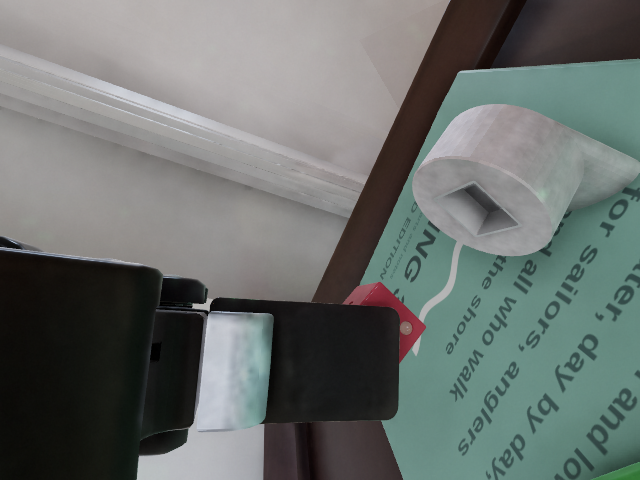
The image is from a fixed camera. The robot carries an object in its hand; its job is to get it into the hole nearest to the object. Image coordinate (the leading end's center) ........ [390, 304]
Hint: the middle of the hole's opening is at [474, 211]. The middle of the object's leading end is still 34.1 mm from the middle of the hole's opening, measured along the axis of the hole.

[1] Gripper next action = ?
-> Tilt the object's back end 6° right, pivoting on its leading end. Roll it 3° clockwise, as seen from its back end. Move the object 5.3 mm right and 0.7 mm farther from the camera. Then slide it straight in.
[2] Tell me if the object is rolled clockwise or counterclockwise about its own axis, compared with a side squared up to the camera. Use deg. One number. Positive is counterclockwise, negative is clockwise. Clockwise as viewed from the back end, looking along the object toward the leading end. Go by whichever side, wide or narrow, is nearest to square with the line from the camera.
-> -18
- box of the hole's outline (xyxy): [435, 182, 519, 235]
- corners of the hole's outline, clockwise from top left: [435, 199], [474, 182], [519, 224], [475, 235]
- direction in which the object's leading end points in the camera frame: [0.65, -0.70, 0.30]
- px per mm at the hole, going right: 4.0
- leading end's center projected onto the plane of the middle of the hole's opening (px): [457, 200]
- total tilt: 6°
